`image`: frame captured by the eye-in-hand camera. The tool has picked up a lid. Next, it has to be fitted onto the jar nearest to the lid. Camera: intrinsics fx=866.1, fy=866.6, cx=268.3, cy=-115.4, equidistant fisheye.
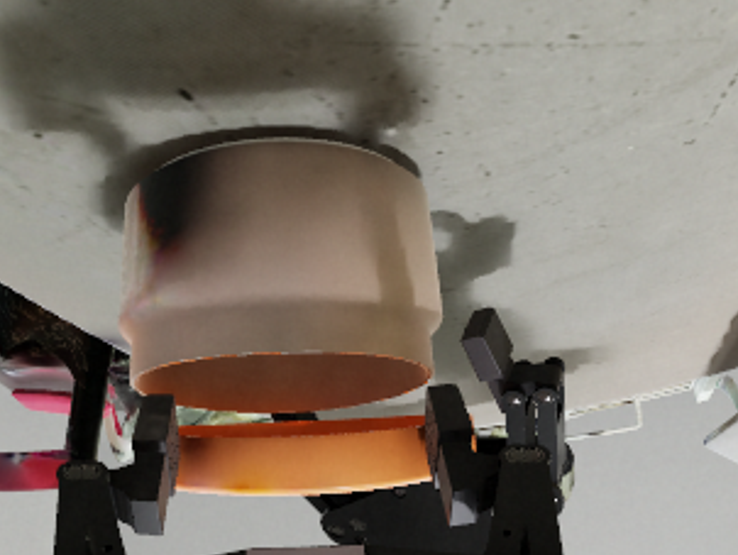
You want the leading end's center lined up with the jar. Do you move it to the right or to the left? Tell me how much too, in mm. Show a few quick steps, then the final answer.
Leading end at (304, 427), jar at (282, 387)
Gap along the axis ≈ 12.0 mm
Pushed straight on, it lands at (303, 386)
Its miss has a component of 20.9 px to the right
Scale that way ≈ 3.66 px/mm
Offset = 20.9 / 3.66 = 5.7 mm
Answer: Left, 5.7 mm

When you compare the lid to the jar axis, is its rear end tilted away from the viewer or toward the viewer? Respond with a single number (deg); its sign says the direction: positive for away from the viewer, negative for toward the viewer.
+12

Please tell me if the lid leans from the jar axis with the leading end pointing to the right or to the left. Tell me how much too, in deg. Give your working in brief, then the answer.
Leading end at (304, 427)
10 mm back along its center line: (306, 462)
If it were straight, that would be at (306, 462)
The difference has a component of 0.1 px to the right
At about 3.77 px/mm, that's 0.1 / 3.77 = 0.0 mm
Its rear end leans asin(0.0 / 10) = 0° that way
Answer: 0 deg
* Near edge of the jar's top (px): (279, 350)
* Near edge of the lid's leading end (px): (307, 436)
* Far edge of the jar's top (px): (284, 413)
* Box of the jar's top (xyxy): [130, 350, 433, 413]
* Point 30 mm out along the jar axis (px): (285, 490)
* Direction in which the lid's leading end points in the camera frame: [-0.03, -0.84, 0.55]
